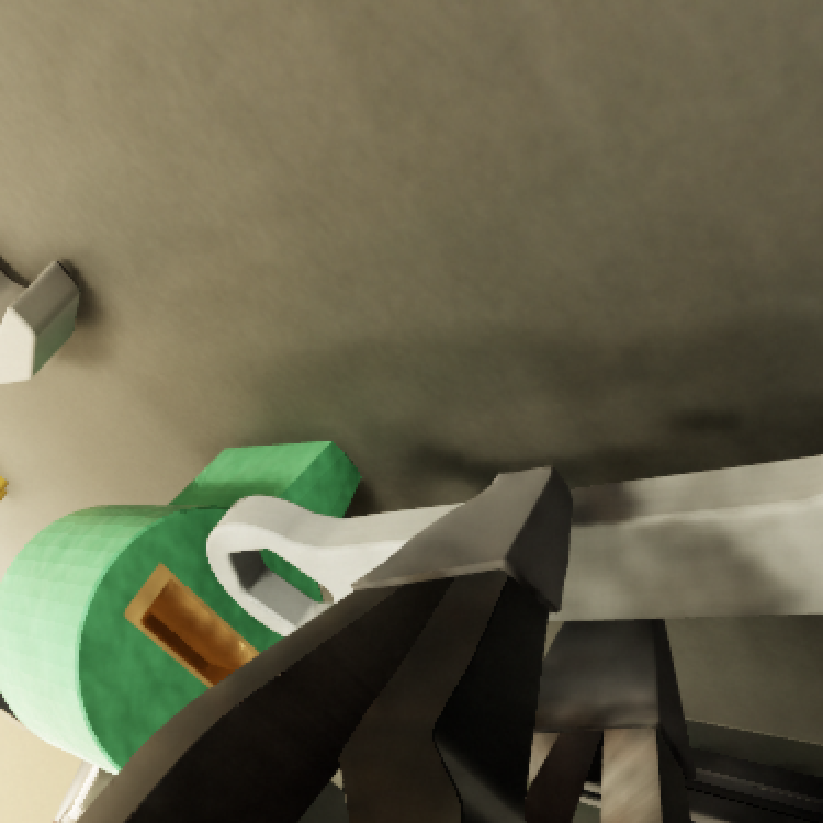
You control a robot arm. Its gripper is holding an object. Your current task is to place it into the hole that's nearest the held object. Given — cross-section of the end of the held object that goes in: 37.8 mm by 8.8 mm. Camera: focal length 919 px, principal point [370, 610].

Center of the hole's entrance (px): [216, 653]
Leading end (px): [241, 583]
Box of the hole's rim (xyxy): [138, 578, 284, 722]
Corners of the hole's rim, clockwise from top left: [170, 578], [284, 681], [258, 722], [138, 621]
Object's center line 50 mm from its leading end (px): [404, 570]
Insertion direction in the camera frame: [-0.67, -0.09, 0.74]
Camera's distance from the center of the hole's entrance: 21.4 cm
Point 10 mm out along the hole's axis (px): [240, 659]
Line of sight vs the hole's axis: 33°
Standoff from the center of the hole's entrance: 10.8 mm
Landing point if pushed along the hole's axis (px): [214, 579]
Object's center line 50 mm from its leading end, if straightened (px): [399, 601]

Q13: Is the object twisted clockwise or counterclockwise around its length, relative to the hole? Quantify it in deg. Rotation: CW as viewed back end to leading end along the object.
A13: Clockwise, 5°

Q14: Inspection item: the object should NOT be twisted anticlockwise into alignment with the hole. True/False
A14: False

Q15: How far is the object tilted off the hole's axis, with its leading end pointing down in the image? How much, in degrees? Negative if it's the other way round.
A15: +7

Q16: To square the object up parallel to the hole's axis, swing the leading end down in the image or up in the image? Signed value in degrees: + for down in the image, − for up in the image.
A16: -7

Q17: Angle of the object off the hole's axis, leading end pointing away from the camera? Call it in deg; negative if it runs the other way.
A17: 0

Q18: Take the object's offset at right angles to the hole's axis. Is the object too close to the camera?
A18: Yes.

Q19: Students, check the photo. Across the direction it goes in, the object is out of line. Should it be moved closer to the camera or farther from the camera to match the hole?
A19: Farther

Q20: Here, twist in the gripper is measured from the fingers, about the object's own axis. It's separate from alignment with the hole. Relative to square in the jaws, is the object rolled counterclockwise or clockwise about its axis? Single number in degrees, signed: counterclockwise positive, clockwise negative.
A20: -5
